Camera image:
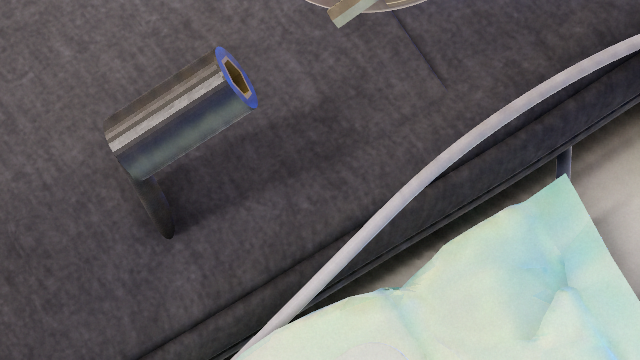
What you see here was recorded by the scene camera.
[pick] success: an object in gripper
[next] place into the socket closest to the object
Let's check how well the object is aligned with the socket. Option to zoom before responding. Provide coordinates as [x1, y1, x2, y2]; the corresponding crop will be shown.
[210, 0, 410, 200]
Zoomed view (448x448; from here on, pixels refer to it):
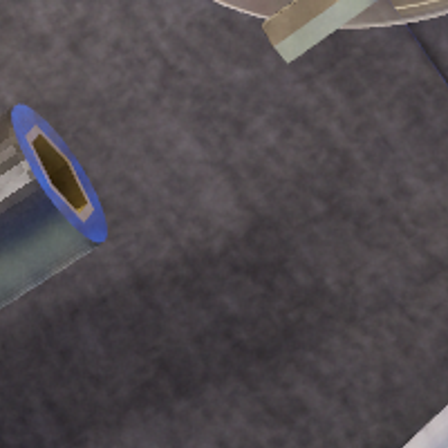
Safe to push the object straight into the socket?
No. Swing the object's tail end 2° down in the image and 3° toward the camera, pivoting on its leading end. Move the object 3 mm toward the camera. Then slide it straight in.
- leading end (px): (275, 43)
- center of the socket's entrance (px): (59, 173)
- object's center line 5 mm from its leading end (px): (314, 15)
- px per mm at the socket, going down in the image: 9.6
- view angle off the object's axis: 80°
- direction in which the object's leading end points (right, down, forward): [-0.80, 0.55, 0.22]
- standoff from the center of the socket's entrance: 26 mm
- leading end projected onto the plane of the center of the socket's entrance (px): (70, 174)
